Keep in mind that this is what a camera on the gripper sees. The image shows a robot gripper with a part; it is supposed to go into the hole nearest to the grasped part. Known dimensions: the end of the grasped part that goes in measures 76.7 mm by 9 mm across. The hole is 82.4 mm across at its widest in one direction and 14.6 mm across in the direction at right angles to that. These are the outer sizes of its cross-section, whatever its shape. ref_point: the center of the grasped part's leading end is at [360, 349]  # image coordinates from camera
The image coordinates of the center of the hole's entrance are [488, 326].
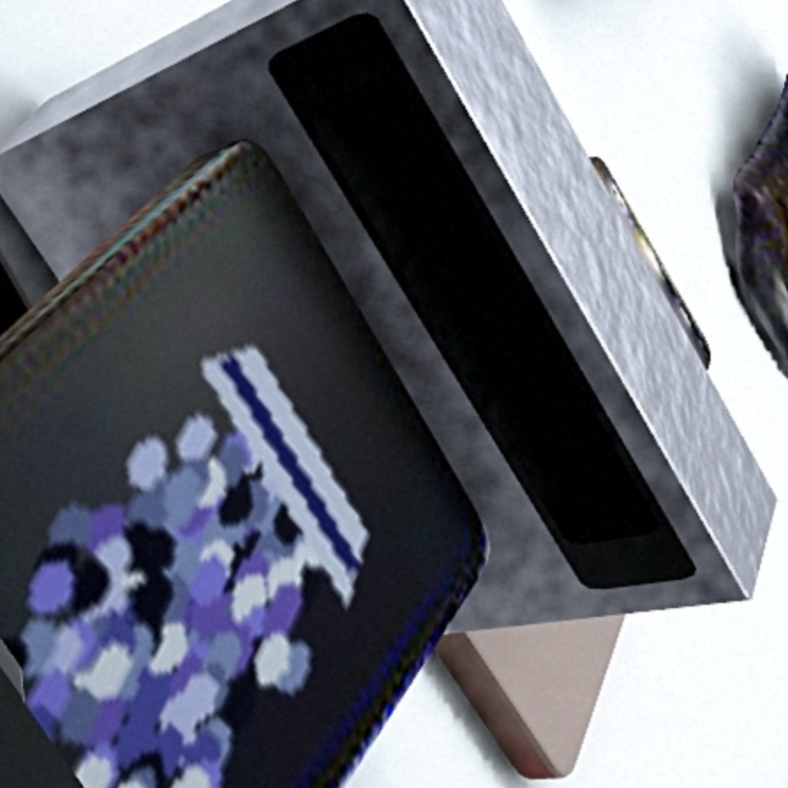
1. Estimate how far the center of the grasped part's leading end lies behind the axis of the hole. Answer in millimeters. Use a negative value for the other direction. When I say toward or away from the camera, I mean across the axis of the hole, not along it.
8.8
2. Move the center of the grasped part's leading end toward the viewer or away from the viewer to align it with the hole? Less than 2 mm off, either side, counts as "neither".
Toward
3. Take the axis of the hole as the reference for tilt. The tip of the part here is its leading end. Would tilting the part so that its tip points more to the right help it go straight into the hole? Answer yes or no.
no
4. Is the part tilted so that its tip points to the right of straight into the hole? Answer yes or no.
yes
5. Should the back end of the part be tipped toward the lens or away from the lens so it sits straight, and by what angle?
Toward the lens, 2°
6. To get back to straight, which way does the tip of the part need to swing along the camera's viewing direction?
Away from the camera
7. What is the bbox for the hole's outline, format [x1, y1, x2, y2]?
[304, 70, 663, 546]
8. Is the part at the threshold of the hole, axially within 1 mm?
No
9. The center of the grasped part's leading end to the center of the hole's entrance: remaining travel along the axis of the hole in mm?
6.9 mm
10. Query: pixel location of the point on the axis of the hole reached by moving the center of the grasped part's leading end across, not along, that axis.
[474, 352]
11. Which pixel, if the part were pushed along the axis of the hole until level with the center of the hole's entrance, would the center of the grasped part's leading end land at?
[375, 323]
